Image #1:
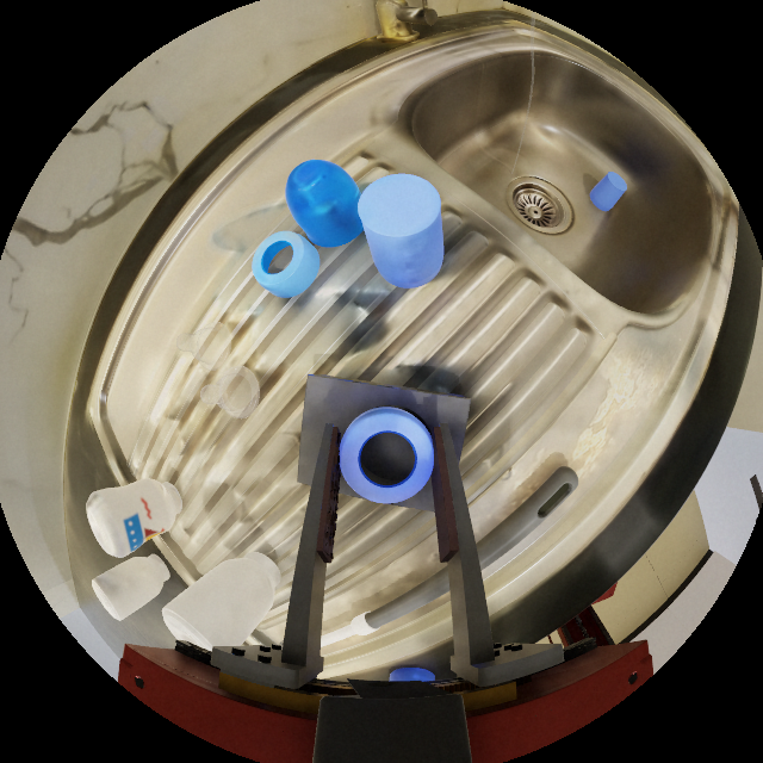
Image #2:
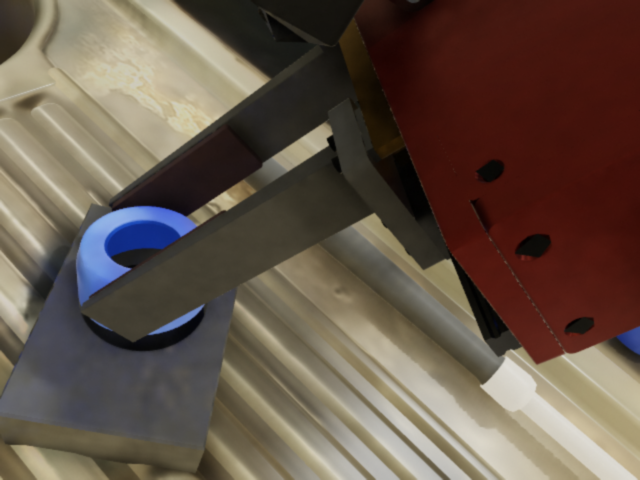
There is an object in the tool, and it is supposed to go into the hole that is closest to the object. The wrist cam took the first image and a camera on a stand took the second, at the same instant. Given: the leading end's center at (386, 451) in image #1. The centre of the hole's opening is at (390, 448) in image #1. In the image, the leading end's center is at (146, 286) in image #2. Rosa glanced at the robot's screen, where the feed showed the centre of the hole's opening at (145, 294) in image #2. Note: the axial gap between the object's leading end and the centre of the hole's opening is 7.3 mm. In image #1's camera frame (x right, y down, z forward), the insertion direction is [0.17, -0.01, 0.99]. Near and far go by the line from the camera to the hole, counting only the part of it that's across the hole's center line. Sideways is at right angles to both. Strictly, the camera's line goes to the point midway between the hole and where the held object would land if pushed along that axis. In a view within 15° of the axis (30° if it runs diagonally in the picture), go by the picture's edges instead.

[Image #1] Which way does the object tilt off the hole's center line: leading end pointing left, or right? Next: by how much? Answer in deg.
Left, 6°
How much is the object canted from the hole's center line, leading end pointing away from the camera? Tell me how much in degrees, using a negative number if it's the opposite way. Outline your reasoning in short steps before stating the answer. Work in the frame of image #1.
Leading end at (386, 451)
20 mm back along its center line: (387, 459)
If it were straight, that would be at (378, 463)
The difference has a component of 7.5 px toward the camera
At about 2.23 px/mm, that's 7.5 / 2.23 = 3.4 mm
Its back end leans asin(3.4 / 20) = 10° that way, so its leading end points away from the camera
Answer: 10
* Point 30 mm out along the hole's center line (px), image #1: (380, 465)
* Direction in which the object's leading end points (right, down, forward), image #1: [-0.01, 0.09, 1.00]
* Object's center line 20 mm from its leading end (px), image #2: (144, 245)
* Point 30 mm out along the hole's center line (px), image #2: (149, 246)
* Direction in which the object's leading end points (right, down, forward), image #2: [-0.18, 0.74, 0.65]
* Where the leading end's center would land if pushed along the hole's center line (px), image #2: (145, 297)
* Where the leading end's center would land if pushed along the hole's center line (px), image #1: (388, 448)
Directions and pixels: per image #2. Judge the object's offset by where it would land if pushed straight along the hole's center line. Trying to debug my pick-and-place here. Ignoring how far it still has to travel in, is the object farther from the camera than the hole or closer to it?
Closer
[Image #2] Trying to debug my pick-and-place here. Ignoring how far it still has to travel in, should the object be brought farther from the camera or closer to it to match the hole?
Farther
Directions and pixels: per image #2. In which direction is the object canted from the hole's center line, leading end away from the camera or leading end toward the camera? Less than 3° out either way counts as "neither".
Toward
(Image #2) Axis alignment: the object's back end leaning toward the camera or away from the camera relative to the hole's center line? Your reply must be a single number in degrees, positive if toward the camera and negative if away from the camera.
-11
